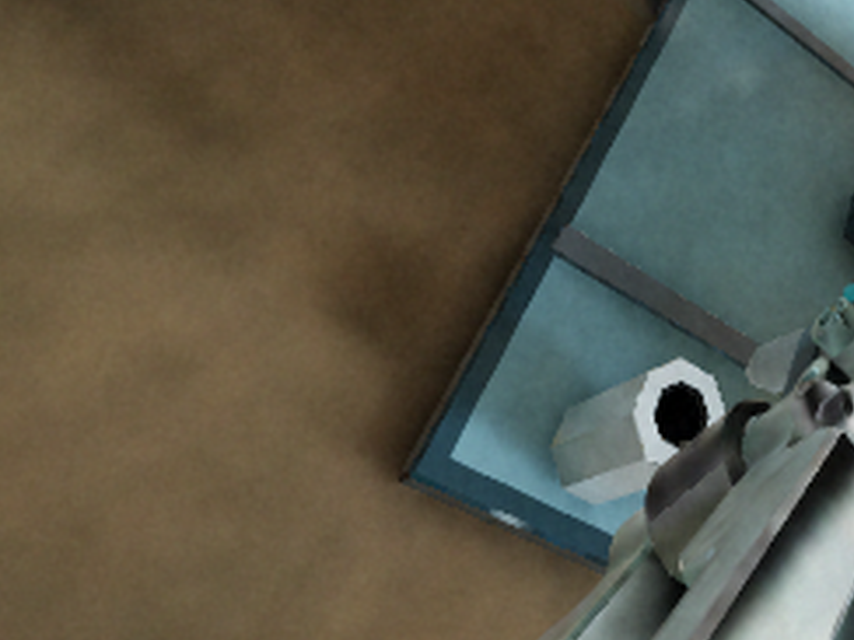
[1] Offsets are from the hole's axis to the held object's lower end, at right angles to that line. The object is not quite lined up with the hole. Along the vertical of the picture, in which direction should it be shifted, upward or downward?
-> Downward
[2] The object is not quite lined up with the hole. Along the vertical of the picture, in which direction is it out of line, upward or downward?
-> Upward
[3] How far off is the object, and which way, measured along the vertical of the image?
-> 2 mm toward the top
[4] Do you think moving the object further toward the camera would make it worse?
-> No
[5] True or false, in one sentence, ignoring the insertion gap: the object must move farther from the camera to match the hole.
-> False, it must not move farther from the camera.
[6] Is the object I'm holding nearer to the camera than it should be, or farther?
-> It's farther than it should be.
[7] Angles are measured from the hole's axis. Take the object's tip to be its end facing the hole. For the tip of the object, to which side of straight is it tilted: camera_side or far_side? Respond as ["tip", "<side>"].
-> ["tip", "far_side"]
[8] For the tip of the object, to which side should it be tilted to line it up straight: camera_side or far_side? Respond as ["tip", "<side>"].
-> ["tip", "camera_side"]
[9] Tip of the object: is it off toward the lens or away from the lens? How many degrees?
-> Away from the lens, 9°
